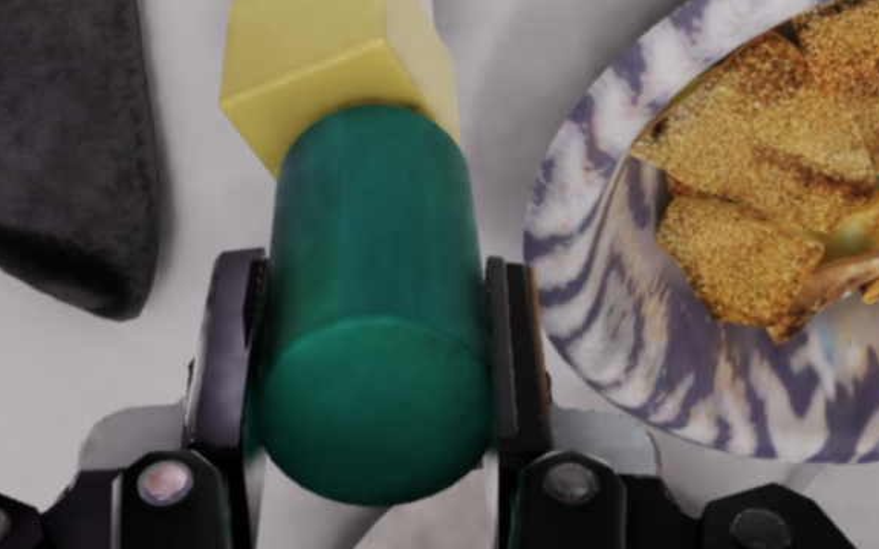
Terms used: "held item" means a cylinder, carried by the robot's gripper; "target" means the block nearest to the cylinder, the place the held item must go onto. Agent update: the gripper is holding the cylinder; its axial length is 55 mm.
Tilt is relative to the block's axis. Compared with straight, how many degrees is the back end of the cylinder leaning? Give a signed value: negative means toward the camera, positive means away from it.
-14°
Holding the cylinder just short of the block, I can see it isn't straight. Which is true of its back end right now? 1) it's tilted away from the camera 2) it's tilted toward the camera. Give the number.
2
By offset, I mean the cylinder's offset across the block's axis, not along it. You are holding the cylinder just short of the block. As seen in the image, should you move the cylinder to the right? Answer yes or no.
No
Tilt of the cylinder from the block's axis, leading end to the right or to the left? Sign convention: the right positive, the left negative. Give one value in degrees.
0
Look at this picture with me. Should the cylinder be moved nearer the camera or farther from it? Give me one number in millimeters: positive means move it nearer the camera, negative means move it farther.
+4 mm
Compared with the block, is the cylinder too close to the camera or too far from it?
Too far
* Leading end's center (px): (373, 188)
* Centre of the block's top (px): (342, 136)
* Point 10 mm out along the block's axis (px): (340, 179)
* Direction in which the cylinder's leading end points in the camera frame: [0.00, -0.49, 0.87]
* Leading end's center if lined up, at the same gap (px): (340, 167)
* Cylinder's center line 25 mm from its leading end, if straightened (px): (370, 308)
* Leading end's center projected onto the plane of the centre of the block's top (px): (374, 157)
